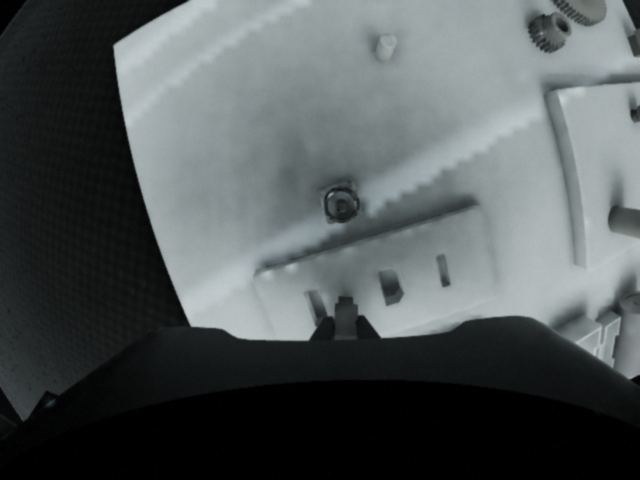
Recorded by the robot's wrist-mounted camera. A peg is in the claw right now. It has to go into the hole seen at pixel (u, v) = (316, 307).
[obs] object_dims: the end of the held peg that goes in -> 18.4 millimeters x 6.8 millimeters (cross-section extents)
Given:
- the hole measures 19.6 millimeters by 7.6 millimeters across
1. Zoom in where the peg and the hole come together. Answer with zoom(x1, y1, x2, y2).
zoom(290, 250, 420, 380)
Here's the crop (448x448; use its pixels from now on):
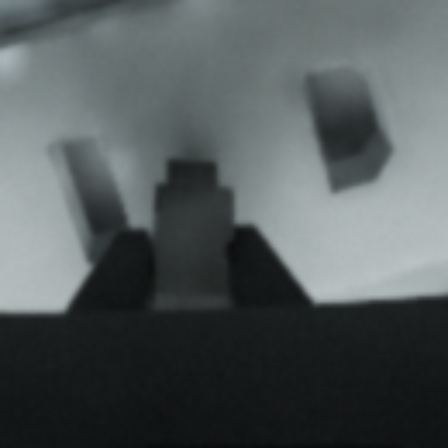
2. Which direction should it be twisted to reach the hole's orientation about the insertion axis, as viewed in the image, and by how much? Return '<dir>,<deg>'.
counterclockwise,20.7
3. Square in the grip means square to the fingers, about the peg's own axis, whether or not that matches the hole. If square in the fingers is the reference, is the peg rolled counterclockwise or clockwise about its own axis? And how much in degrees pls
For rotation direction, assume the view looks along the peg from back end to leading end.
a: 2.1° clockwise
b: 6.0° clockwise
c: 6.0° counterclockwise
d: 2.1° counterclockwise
b
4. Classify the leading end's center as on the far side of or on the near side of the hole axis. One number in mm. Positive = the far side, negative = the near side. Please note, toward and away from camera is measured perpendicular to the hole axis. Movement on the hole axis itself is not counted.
1.8
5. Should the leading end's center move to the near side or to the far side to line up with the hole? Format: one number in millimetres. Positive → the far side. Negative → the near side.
-1.8
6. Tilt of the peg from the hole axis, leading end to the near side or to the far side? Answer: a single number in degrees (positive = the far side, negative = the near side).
-7.0
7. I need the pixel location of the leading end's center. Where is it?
(185, 218)
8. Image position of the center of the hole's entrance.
(92, 199)
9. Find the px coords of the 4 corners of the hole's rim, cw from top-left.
(45, 143), (97, 129), (138, 252), (88, 265)
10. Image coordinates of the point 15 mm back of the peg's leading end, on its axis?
(188, 278)
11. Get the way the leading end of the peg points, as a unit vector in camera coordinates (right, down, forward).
[0.05, -0.30, 0.95]
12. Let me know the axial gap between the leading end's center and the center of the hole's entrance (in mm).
1.5 mm
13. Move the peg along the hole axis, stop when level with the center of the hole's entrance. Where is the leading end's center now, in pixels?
(185, 213)
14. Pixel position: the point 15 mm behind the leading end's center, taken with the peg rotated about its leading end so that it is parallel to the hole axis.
(189, 266)
